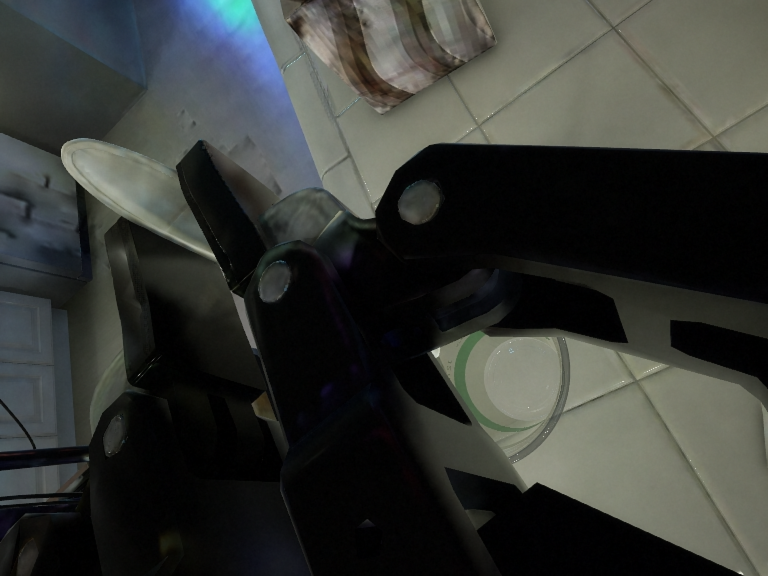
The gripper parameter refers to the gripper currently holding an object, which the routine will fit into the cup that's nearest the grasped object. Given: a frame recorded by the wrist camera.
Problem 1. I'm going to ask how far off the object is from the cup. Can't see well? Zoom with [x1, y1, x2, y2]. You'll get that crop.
[240, 170, 630, 560]
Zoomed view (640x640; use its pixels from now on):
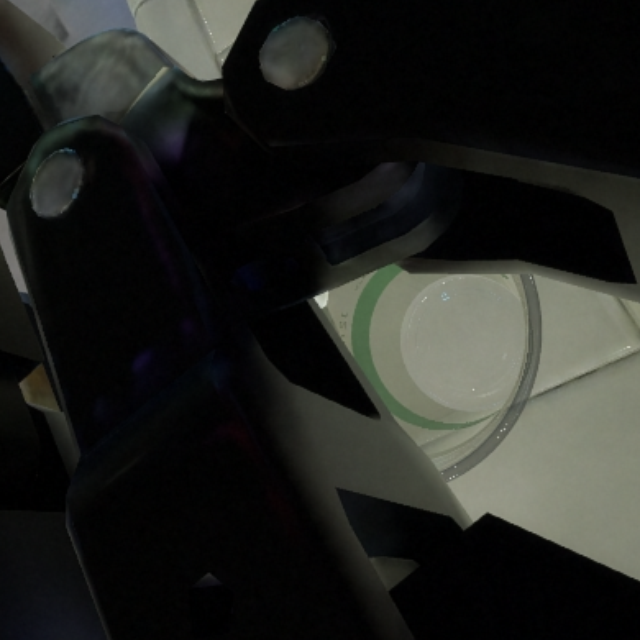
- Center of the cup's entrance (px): [368, 322]
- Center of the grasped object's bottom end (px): [320, 308]
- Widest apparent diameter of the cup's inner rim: 312 px
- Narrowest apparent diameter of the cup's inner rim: 291 px
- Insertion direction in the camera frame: [0.51, 0.21, 0.83]
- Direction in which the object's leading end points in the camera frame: [0.44, 0.33, 0.84]
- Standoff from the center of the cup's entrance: 29.2 mm
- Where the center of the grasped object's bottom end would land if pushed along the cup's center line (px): [362, 317]

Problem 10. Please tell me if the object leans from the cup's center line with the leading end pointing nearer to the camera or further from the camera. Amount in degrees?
Hard to tell from this view: somewhere between 16° nearer and 13° further. I'd look again from closer, or from another side.

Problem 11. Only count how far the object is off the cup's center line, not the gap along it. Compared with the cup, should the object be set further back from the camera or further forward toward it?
Further forward

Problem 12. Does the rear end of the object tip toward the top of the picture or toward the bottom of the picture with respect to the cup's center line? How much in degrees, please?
Can't tell exactly from this view: somewhere between 18° up and 11° down. I'd look again from closer, or from another side.
